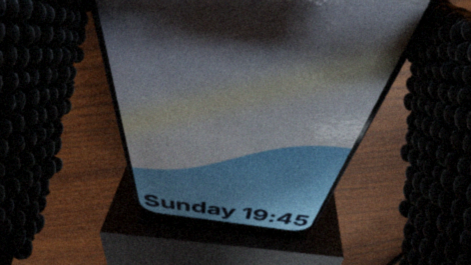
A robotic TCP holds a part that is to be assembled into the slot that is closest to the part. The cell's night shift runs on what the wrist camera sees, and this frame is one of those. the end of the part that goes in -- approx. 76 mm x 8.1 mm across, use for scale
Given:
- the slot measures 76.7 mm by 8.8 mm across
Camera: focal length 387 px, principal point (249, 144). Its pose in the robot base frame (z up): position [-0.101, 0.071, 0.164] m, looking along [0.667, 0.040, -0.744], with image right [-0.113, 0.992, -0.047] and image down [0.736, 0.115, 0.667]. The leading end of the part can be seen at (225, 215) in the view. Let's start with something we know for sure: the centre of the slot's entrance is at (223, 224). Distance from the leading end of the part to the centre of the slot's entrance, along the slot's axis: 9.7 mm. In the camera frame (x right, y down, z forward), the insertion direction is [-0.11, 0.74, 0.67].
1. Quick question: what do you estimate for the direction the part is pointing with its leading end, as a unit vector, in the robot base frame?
[0.99, -0.01, -0.17]

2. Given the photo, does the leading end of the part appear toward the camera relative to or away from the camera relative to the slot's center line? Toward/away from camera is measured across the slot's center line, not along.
toward

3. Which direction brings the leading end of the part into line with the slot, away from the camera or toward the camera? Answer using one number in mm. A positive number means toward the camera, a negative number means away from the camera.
-2

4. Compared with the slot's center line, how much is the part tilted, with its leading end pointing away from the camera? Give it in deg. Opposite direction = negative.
10

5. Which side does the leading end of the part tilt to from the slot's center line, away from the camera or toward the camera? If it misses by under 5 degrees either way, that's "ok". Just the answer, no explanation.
away

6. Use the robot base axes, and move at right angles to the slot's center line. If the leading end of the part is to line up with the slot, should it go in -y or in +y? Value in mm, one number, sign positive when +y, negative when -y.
-1

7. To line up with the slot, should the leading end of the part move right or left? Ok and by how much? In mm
left, 1 mm
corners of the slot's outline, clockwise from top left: (141, 207), (305, 225), (306, 241), (136, 223)
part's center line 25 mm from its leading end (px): (230, 185)
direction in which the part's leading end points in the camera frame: [-0.11, 0.61, 0.78]
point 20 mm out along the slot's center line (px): (226, 196)
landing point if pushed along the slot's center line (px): (224, 228)
